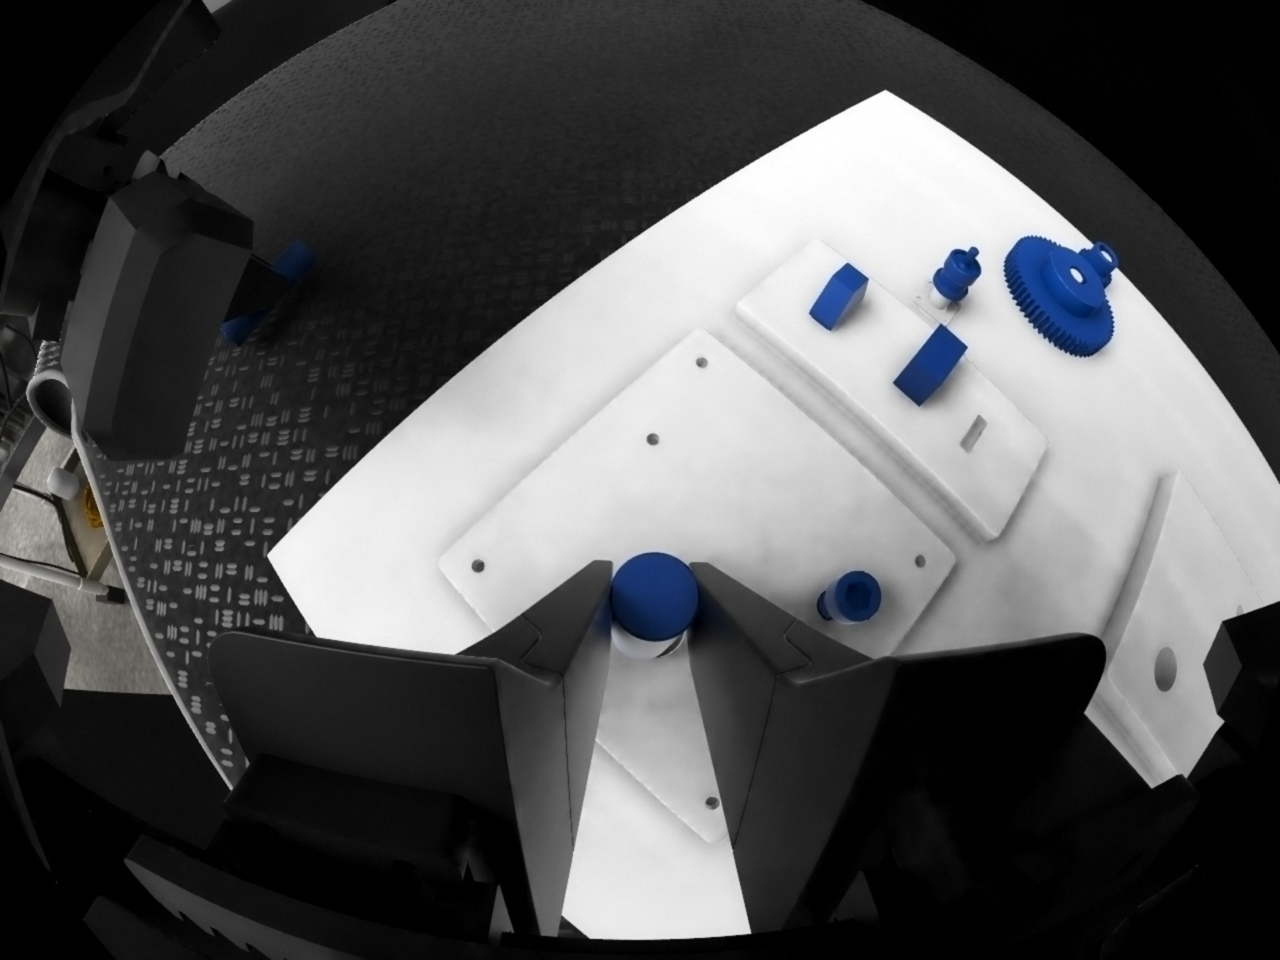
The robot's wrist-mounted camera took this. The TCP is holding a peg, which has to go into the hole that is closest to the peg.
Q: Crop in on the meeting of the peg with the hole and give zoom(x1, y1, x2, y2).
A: zoom(570, 500, 750, 680)
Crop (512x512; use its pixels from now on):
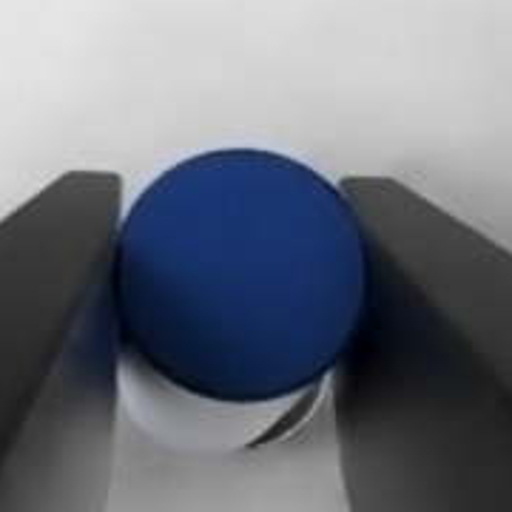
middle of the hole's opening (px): (239, 356)
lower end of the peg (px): (204, 369)
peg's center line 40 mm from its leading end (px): (232, 297)
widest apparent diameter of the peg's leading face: 174 px
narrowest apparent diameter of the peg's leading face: 169 px
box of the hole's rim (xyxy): [147, 265, 331, 448]
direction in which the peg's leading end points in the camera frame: [-0.04, 0.39, 0.92]
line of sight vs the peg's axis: 7°

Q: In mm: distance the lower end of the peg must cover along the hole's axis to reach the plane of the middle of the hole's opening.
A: Can't tell exactly when looking along the axis: probably 0 to 7 mm. A look from the side would settle it.
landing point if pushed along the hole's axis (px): (204, 370)
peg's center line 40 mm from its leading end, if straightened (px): (207, 340)

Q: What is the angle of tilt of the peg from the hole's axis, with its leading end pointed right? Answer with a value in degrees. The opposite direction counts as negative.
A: -2

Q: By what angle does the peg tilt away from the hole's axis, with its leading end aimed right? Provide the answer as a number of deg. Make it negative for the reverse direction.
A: -2

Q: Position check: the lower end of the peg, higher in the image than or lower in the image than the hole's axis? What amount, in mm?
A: lower, 1.4 mm

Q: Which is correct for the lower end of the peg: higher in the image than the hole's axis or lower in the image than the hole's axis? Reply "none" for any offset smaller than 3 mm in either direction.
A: none

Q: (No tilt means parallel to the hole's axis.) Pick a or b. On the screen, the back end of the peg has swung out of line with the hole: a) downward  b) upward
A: b

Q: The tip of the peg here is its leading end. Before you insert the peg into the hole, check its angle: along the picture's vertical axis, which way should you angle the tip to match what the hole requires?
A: Up

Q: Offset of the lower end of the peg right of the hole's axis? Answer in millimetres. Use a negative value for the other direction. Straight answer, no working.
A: -3.3

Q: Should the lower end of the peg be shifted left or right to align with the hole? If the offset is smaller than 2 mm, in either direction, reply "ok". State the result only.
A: right
